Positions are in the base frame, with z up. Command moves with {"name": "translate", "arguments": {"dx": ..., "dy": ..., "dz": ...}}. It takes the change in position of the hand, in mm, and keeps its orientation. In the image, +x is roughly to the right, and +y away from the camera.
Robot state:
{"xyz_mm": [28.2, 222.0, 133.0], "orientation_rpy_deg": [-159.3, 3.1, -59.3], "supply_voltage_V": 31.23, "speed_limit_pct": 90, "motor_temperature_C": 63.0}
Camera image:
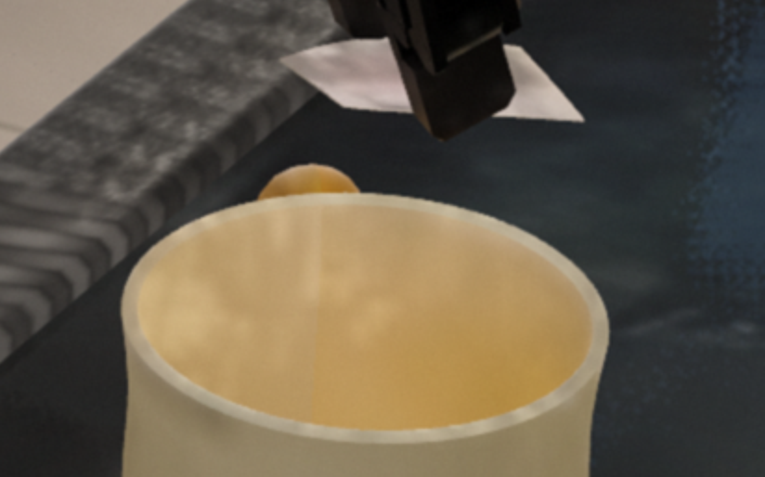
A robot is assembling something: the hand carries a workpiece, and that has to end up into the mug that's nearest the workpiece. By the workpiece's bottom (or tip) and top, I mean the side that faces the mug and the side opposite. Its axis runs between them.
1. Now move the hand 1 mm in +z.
{"name": "translate", "arguments": {"dx": 0.0, "dy": 0.0, "dz": 1.0}}
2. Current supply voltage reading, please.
31.23 V
